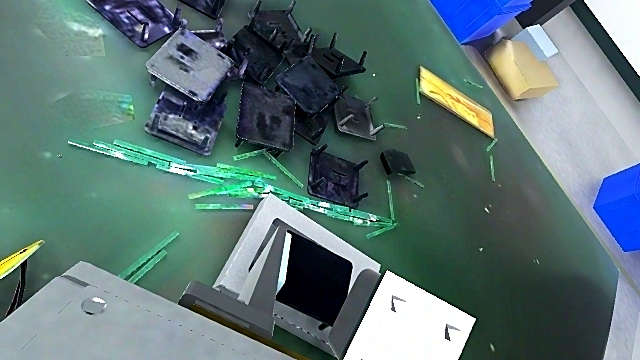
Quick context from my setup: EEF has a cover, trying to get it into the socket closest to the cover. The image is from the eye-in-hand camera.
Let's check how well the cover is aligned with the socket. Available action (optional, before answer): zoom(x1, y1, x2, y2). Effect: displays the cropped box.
zoom(140, 120, 380, 360)
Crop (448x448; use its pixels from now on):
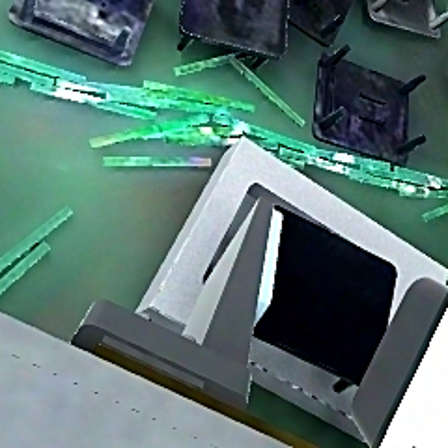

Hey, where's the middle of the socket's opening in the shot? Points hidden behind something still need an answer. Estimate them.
[289, 266]

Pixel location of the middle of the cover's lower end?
[294, 315]

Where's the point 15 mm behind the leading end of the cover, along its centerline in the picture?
[316, 293]

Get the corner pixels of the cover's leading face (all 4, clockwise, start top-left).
[252, 243], [363, 299], [341, 395], [214, 334]

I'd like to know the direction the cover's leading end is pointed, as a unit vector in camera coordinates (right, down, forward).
[-0.44, 0.62, 0.65]

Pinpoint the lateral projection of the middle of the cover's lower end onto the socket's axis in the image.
[301, 260]

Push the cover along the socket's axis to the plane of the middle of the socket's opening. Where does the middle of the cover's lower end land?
[282, 319]

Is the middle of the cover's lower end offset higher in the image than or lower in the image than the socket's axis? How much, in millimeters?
Lower, 14 mm

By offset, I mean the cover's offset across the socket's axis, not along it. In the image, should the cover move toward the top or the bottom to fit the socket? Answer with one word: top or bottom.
top

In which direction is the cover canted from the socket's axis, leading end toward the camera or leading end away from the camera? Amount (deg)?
Toward, 3°

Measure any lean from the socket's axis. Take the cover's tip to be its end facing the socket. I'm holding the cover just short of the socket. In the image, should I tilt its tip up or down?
Up

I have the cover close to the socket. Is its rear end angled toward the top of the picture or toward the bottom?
Top

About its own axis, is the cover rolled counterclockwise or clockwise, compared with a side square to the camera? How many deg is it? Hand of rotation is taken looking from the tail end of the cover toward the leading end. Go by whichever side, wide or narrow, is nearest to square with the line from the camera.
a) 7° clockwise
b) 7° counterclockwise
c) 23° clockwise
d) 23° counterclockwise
d

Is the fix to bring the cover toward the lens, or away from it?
Away from the lens, 8 mm.
